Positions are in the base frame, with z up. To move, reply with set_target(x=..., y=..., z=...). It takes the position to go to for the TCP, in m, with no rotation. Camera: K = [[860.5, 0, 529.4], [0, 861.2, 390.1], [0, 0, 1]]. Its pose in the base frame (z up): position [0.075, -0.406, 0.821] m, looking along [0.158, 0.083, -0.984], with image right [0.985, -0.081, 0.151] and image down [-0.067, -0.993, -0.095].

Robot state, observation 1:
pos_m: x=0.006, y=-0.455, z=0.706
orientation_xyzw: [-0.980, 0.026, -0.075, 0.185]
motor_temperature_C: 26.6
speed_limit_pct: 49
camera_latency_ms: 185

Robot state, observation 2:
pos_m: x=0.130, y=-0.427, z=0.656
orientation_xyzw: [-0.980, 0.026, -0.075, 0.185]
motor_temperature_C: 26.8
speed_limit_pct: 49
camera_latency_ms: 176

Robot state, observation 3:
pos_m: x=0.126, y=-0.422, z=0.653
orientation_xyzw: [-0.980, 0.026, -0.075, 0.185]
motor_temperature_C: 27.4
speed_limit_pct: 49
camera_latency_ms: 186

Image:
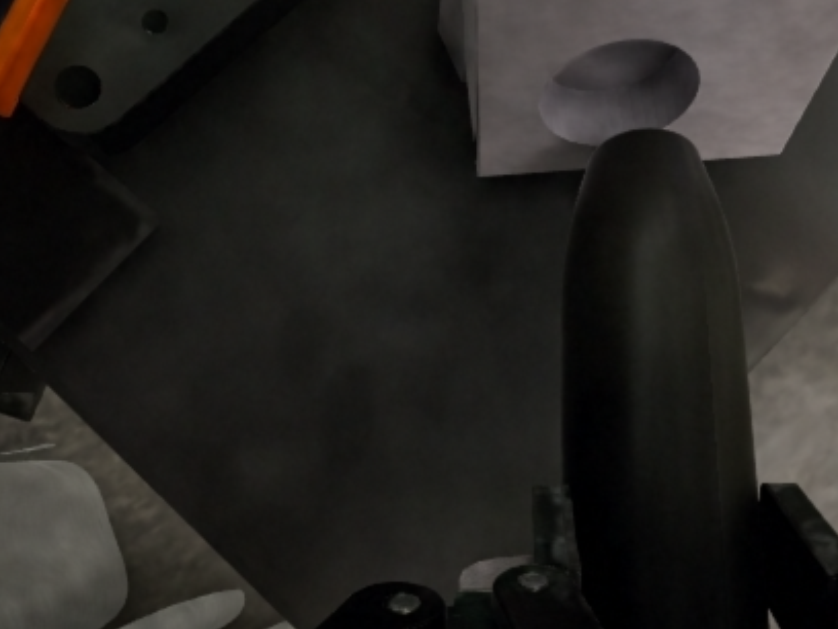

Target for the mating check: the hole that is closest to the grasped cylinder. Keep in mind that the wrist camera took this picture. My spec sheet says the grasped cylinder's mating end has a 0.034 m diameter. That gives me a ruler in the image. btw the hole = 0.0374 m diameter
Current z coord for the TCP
0.653 m
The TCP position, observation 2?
x=0.130, y=-0.427, z=0.656
